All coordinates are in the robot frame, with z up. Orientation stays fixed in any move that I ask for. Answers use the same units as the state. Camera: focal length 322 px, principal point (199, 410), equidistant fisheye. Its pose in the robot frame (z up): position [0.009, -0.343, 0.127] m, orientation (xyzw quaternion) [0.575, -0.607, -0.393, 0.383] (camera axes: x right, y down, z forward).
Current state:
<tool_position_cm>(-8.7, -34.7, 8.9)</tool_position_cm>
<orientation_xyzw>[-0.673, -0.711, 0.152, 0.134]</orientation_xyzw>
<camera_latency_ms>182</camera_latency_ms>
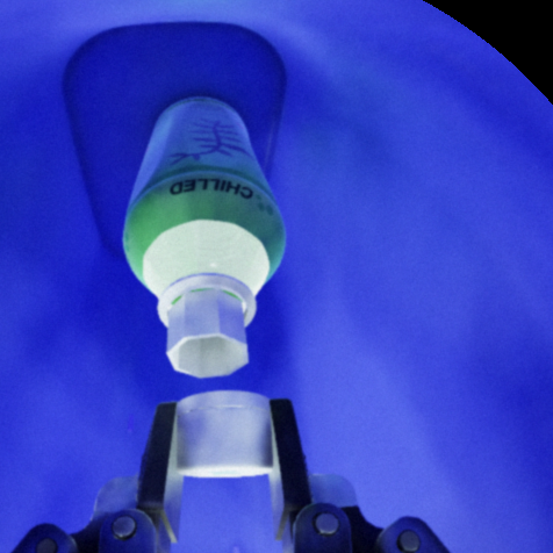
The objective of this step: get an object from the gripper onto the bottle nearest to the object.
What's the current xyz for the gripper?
(-8.7, -34.7, 8.9)
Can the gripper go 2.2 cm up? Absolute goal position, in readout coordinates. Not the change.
(-8.7, -34.7, 11.1)
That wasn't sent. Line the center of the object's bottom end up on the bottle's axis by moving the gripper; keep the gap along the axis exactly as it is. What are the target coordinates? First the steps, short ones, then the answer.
Now at (-8.7, -34.7, 8.9)
Move by (1.1, 0.4, 0.0)
x: -8.7 + 1.1 = -7.6
y: -34.7 + 0.4 = -34.3
z: 8.9 + 0.0 = 8.9
Final answer: (-7.6, -34.3, 8.9)
